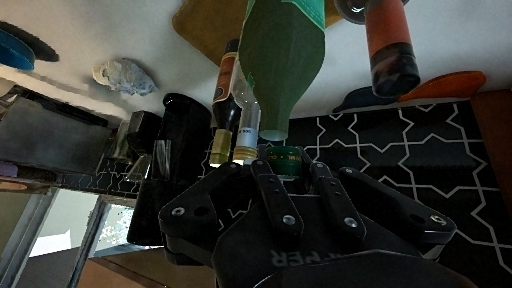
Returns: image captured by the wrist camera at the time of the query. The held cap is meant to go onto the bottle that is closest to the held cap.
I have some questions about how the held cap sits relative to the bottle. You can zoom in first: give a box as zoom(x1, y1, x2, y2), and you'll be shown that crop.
zoom(210, 110, 310, 210)
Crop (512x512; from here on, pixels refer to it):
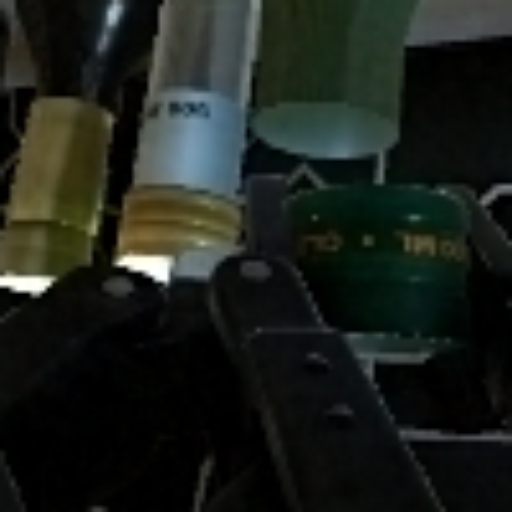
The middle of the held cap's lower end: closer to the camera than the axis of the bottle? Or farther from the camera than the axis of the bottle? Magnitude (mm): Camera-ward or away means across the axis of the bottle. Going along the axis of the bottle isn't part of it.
Hard to tell from this view: probably between 4.0 mm closer and 6.0 mm farther. A closer look or another angle would help.
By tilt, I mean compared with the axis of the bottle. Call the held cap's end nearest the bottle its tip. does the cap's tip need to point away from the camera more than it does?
yes
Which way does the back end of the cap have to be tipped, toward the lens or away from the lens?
Toward the lens
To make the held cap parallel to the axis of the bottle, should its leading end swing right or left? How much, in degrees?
Right, 4 deg
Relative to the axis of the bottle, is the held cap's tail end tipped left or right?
Right
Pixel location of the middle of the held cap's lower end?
[372, 205]
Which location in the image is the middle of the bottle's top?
[324, 131]
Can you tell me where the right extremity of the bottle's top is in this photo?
[399, 137]
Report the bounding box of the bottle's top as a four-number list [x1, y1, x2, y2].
[251, 100, 399, 158]
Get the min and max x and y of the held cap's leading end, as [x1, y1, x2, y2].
[280, 181, 467, 224]
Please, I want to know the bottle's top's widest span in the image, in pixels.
148 px
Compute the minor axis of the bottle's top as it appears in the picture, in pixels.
56 px
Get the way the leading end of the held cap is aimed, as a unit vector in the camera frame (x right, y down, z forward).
[0.04, -0.96, 0.26]
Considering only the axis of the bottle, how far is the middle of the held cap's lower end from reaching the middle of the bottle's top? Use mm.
12.0 mm
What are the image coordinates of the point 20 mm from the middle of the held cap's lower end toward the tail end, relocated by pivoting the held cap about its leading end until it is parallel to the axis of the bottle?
[364, 323]
